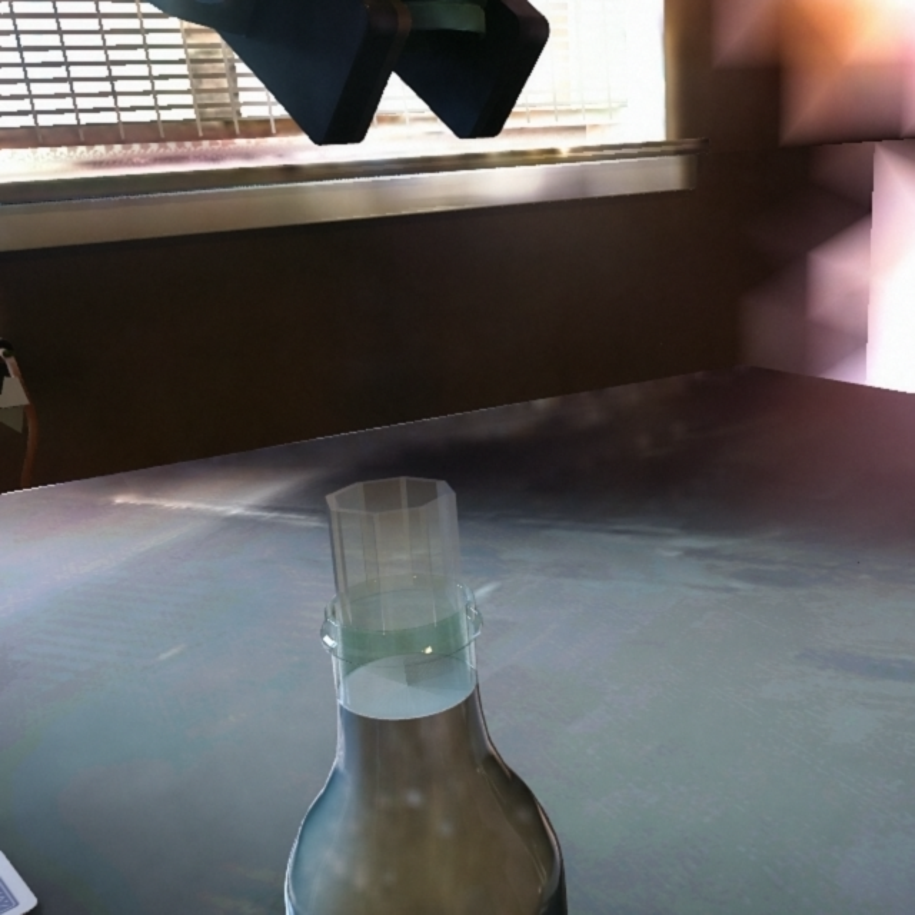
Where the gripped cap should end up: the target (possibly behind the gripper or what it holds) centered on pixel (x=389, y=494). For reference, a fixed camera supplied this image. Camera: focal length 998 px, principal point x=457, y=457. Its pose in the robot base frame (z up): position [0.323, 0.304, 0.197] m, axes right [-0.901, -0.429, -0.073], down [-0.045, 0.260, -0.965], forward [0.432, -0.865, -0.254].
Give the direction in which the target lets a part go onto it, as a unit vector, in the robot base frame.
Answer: [0.00, 0.00, -1.00]
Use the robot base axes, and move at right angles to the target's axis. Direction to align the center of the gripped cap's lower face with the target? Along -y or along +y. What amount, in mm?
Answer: 15 mm +y
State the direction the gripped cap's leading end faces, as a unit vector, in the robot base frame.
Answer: [0.00, 0.00, -1.00]
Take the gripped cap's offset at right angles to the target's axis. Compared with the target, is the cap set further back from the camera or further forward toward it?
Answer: Further back
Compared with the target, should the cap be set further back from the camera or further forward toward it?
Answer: Further forward
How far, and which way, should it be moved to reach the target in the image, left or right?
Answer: 8 mm left
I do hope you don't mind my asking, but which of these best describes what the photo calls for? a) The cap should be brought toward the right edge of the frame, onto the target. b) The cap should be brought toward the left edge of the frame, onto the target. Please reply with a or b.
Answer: b
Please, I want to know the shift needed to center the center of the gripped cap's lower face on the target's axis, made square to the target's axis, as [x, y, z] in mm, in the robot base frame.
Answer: [0.9, 15.1, 0.0]
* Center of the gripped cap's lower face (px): x=403, y=43
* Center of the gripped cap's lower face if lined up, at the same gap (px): x=346, y=33
